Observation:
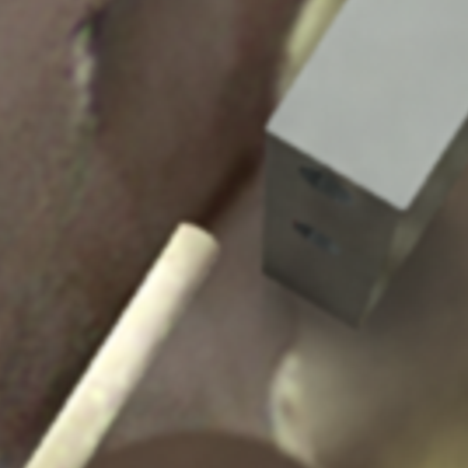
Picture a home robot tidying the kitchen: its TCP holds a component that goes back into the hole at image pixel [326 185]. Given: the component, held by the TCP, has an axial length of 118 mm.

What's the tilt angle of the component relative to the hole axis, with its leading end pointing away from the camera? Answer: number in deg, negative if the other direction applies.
+9
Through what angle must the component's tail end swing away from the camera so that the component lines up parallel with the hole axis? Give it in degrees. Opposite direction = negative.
+9
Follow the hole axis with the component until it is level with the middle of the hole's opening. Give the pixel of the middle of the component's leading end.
[268, 132]
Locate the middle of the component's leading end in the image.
[200, 238]
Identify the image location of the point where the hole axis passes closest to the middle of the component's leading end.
[260, 287]
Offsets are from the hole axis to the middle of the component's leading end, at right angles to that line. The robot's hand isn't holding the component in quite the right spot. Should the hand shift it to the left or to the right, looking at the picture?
It should shift it to the right.
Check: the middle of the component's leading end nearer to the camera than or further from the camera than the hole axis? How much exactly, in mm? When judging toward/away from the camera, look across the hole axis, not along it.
5.4 mm nearer
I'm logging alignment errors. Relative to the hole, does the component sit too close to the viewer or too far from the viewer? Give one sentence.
It sits too close to the viewer.
